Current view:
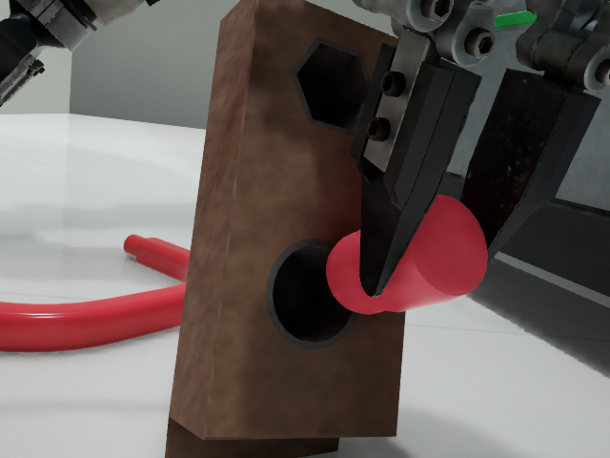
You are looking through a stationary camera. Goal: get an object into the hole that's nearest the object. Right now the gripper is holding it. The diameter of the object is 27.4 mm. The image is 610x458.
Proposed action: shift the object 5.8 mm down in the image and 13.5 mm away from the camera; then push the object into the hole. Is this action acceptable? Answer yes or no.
No. That move goes the wrong way. Tilt the object's back end 10 degrees down in the image, pivoting on its leading end. Shift the object 5.8 mm down in the image and 13.5 mm towards the camera. Then push it straight in.
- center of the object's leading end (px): [358, 274]
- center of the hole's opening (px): [315, 293]
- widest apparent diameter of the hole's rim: 97 px
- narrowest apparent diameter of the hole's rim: 82 px
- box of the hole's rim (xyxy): [272, 245, 355, 342]
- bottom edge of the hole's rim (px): [315, 342]
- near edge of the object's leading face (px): [326, 274]
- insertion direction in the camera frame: [-0.50, 0.08, 0.86]
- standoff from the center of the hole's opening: 3.3 mm
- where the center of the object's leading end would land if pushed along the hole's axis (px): [352, 275]
